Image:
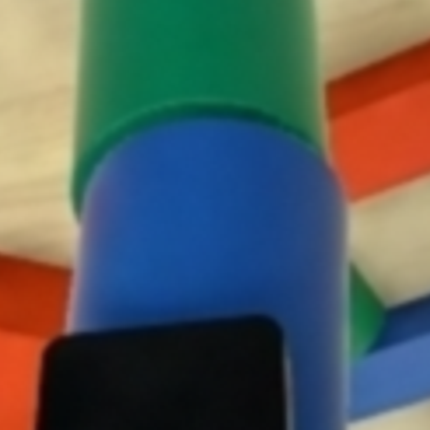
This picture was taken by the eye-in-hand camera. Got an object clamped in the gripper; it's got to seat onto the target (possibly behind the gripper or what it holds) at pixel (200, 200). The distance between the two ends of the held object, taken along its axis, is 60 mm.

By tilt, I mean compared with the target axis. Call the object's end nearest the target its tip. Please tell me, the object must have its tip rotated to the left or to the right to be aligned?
To the left.
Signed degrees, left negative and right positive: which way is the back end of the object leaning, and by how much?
-4°
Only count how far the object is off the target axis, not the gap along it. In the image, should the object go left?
Yes
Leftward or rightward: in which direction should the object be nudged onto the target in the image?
Leftward
